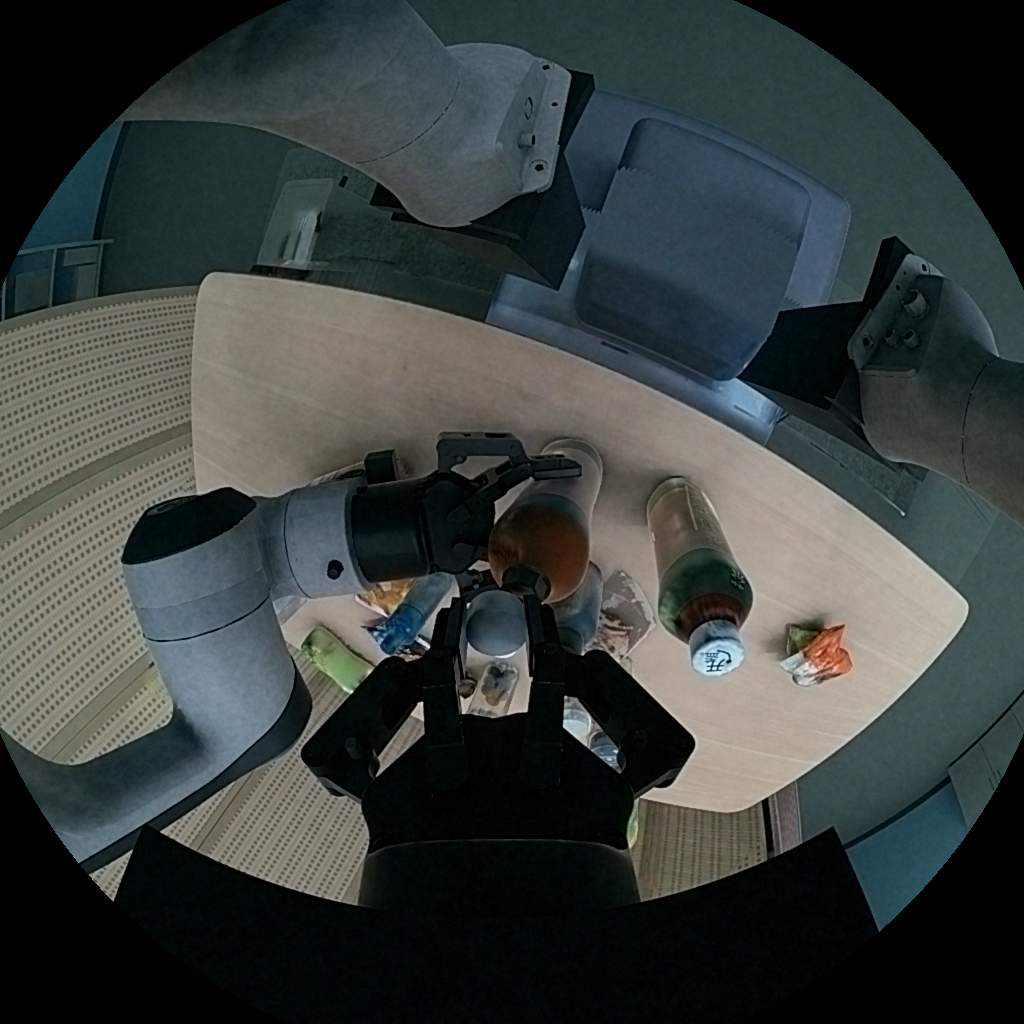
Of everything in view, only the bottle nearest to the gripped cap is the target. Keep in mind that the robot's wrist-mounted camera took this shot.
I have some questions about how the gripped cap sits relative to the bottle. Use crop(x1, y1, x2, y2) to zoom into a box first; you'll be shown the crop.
crop(450, 550, 570, 670)
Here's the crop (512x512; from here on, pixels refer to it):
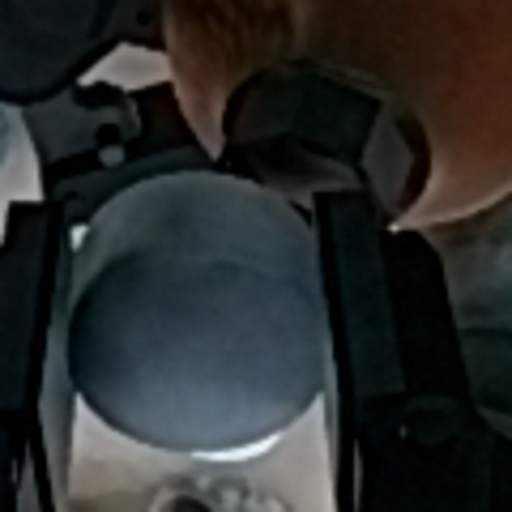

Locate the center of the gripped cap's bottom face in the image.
(198, 269)

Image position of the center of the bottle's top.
(294, 212)

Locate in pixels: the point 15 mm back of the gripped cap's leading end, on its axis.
(198, 351)

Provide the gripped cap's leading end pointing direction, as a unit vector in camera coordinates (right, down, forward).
[-0.04, -0.39, 0.92]

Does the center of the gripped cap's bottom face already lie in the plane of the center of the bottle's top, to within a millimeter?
no

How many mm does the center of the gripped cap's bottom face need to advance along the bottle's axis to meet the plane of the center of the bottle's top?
11.7 mm

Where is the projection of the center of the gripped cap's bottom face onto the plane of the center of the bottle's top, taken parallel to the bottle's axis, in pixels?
(225, 211)

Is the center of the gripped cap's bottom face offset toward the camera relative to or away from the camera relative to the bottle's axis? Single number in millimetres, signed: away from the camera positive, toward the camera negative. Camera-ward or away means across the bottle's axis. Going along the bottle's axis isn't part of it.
+4.2

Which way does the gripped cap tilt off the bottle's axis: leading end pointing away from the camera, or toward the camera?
away

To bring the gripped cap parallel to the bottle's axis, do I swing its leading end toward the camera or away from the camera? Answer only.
toward

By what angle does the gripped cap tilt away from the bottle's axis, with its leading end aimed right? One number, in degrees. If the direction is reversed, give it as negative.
-15

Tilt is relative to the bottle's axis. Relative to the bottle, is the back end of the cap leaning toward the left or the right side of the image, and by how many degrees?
Toward the right side, 15 degrees

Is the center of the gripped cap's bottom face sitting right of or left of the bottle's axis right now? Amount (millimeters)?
left, 8.0 mm

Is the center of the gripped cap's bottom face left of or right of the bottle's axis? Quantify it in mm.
left, 8.0 mm
